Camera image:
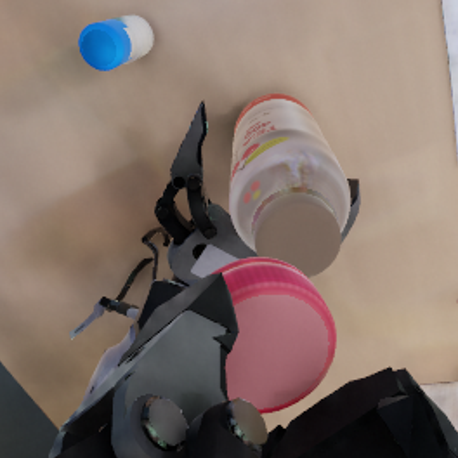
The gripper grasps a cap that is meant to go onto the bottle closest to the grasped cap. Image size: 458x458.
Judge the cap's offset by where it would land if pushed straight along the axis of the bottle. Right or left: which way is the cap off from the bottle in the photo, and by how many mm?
Left, 18.9 mm
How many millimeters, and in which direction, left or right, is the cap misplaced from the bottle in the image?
18.9 mm, left
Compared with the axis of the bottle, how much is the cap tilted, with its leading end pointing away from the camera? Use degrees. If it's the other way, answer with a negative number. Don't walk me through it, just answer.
+9
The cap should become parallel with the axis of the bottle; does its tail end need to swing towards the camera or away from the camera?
away
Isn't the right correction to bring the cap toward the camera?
No
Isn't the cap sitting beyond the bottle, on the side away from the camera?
No
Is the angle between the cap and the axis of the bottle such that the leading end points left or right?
left
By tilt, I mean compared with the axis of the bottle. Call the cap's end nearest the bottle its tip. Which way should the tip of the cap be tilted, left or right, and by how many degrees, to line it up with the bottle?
Right, 12 degrees
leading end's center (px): (253, 323)
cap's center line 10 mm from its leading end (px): (261, 339)
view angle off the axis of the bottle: 29 deg
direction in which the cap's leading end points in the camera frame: [-0.22, -0.33, 0.92]
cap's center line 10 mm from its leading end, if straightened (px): (254, 345)
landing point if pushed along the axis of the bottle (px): (251, 224)
